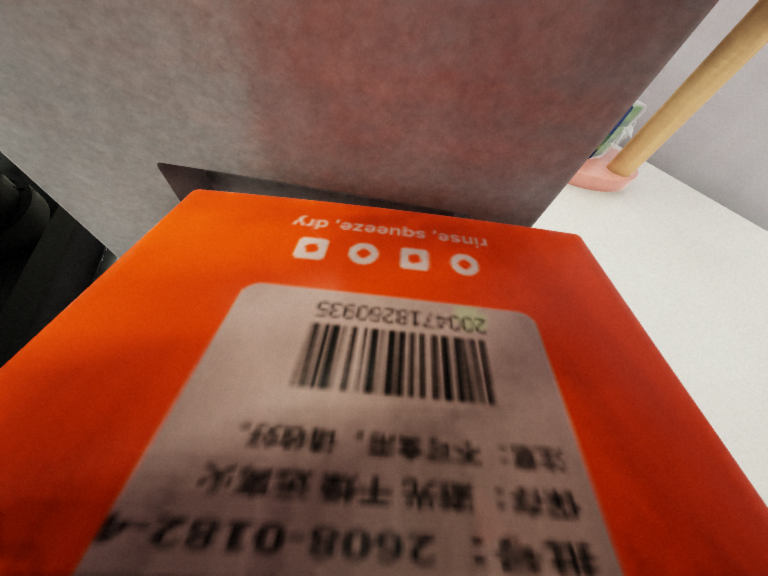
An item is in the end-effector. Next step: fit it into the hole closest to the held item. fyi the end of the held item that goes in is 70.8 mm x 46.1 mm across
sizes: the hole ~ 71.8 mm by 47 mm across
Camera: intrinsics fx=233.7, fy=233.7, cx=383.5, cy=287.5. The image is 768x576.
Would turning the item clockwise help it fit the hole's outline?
Yes.
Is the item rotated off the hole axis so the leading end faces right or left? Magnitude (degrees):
0 degrees
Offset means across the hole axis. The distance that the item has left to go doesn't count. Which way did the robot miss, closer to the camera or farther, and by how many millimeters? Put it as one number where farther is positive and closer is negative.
-8 mm
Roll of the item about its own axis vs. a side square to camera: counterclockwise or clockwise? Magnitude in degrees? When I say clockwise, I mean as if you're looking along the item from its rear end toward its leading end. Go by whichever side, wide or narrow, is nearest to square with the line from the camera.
Clockwise, 4 degrees
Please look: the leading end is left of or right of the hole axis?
Right
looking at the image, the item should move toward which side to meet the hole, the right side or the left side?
the left side
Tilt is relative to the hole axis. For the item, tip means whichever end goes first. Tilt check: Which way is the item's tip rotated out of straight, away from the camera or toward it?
The tip is rotated 2° away from the camera.
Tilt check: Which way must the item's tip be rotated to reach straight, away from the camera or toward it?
The tip must be rotated 2° toward the camera.
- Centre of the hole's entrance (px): (328, 259)
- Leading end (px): (385, 285)
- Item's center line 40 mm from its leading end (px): (369, 492)
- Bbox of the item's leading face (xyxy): [203, 189, 566, 337]
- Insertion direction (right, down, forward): [0.07, -0.80, 0.59]
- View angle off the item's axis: 51 degrees
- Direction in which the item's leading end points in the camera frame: [0.06, -0.78, 0.62]
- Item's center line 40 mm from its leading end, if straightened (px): (369, 492)
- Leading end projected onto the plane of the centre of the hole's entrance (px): (387, 252)
